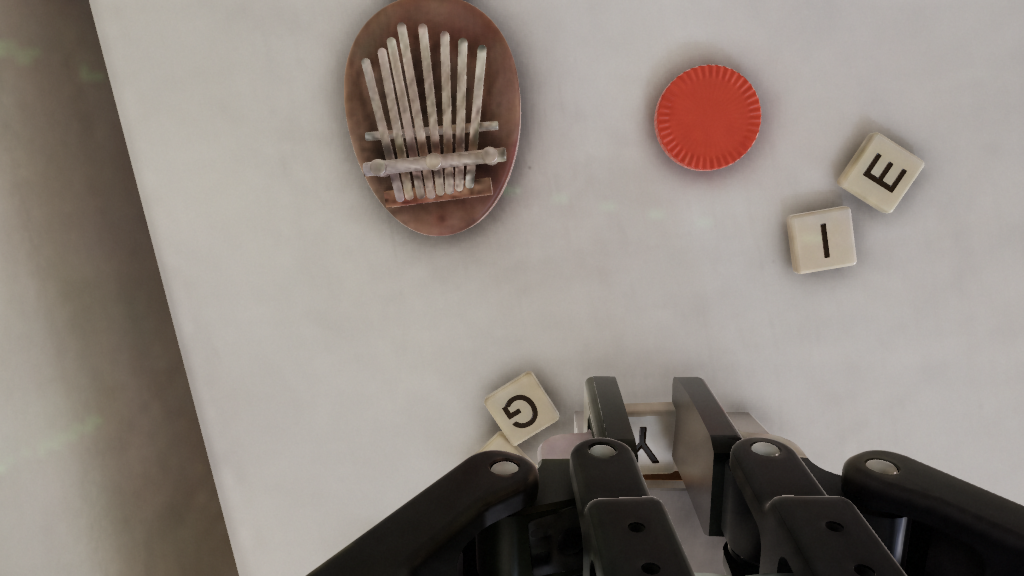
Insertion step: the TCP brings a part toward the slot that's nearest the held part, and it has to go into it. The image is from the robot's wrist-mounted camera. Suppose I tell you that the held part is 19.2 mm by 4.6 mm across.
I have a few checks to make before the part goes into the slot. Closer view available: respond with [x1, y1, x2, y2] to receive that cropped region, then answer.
[520, 360, 730, 570]
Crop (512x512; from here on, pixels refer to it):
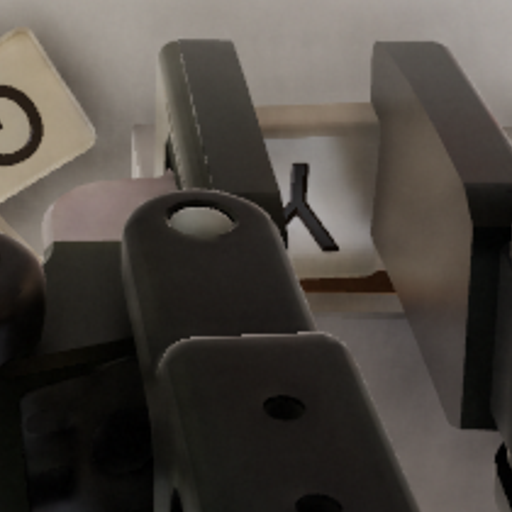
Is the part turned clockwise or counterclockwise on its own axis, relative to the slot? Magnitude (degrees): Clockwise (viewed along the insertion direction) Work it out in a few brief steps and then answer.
Across its leading end, its midline runs from [195, 273] to [374, 266]
Matched to the slot, that would run from [194, 268] to [376, 271]
So it's rolled about 5° counterclockwise
Answer: Counterclockwise, 5°
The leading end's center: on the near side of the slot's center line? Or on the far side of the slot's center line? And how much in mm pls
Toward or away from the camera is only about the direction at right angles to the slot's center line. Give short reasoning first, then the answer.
Leading end at [285, 270], slot at [323, 280]
Gap along the axis ≈ 1.6 mm
Pushed straight in, it lands at [284, 284]
Its miss has a component of 6.6 px to the near side
Scale that way ≈ 3.65 px/mm
Offset = 6.6 / 3.65 = 1.8 mm
Answer: Near side, 1.8 mm
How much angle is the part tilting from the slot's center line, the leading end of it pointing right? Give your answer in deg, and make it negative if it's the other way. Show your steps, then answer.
Leading end at [285, 270]
10 mm back along its center line: [290, 190]
If it were straight, that would be at [286, 178]
The difference has a component of 4.7 px right
At about 9.77 px/mm, that's 4.7 / 9.77 = 0.5 mm
Its tail end leans asin(0.5 / 10) = 3° that way, so its leading end points left
Answer: -3
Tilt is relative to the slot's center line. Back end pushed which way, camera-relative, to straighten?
Away from the camera.
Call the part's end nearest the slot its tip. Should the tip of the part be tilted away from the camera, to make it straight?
No
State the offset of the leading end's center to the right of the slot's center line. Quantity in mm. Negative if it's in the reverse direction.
-4.0
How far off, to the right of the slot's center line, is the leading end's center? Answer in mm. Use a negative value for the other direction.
-4.0
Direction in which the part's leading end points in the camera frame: [0.01, 0.92, 0.39]
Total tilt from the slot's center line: 16°
